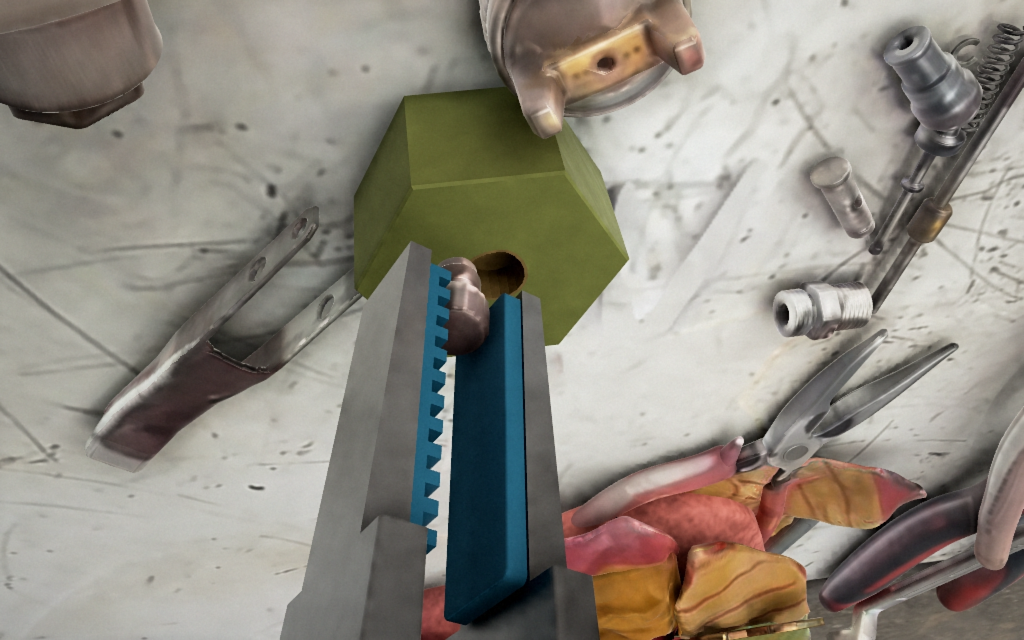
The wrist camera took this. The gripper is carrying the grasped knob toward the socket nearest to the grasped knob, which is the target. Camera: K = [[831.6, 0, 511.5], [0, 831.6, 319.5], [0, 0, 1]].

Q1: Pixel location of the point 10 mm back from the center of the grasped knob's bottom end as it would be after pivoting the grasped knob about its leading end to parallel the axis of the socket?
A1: (461, 315)

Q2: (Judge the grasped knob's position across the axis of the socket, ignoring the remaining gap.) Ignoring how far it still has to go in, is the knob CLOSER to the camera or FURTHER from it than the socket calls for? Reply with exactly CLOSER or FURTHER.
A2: CLOSER

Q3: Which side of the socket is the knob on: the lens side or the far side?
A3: the lens side

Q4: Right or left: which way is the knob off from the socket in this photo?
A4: It's off to the left.

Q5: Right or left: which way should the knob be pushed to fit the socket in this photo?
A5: It should be pushed to the right.

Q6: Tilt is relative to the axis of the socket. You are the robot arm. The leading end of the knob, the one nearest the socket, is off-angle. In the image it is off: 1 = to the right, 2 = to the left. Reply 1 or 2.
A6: 1

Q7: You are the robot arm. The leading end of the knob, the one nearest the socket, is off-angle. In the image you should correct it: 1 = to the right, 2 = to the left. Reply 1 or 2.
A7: 2

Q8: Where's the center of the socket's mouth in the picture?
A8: (494, 275)

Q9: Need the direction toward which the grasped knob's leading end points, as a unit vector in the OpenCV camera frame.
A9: [-0.01, -0.74, 0.67]

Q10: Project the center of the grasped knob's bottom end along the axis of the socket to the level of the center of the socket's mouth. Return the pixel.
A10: (447, 201)

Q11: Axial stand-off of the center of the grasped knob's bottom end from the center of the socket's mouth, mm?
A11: 18.6 mm

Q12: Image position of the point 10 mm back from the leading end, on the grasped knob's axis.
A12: (454, 315)

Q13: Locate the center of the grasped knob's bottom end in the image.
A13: (456, 271)

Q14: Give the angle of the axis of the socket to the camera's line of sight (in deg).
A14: 45°
